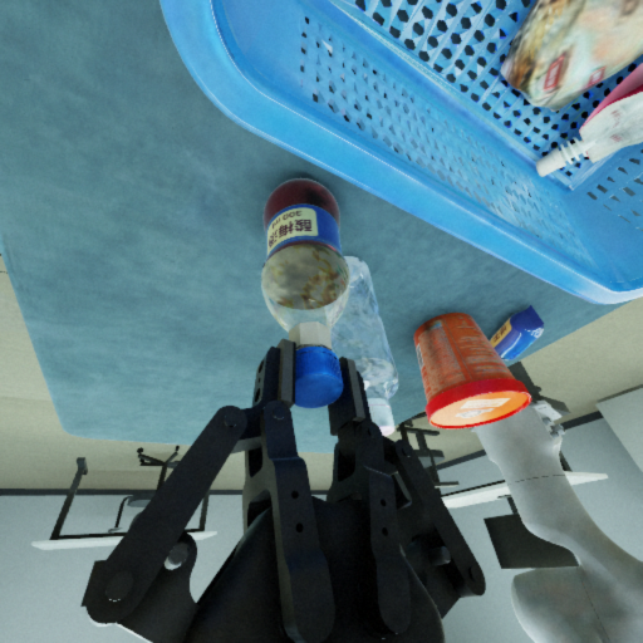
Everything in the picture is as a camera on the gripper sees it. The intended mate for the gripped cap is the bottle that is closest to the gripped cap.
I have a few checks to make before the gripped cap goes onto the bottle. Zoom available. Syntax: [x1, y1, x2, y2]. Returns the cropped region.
[260, 310, 390, 440]
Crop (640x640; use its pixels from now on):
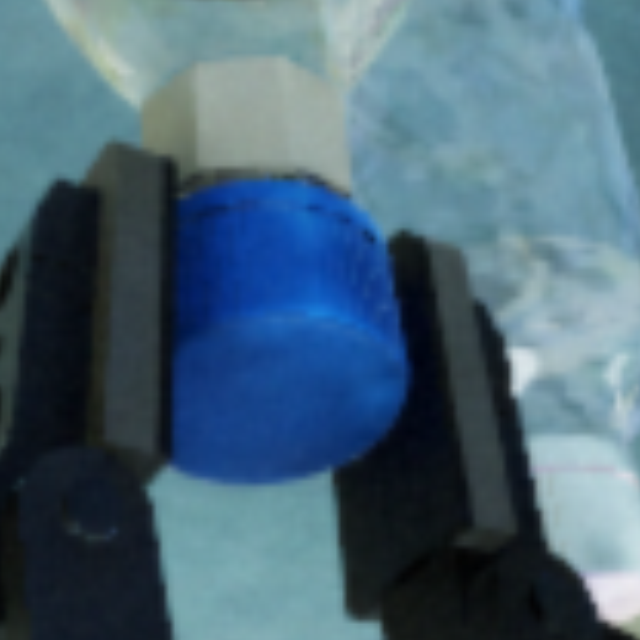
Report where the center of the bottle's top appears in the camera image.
(249, 225)
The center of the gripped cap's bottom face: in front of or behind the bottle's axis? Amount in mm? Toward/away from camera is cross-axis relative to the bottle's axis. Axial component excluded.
Behind, 2 mm
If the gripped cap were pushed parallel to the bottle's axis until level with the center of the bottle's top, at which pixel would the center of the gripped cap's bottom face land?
(250, 235)
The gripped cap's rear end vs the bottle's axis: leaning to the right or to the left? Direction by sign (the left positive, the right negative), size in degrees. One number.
-2
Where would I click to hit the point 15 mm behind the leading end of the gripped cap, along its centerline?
(265, 385)
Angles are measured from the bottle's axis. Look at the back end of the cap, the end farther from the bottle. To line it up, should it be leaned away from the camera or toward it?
Away
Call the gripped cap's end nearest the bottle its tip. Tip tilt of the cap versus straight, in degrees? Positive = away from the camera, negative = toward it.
+11°
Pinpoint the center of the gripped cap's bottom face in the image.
(253, 275)
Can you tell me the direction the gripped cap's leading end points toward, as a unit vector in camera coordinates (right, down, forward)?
[-0.11, -0.64, 0.76]
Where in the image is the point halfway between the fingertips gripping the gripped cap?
(255, 285)
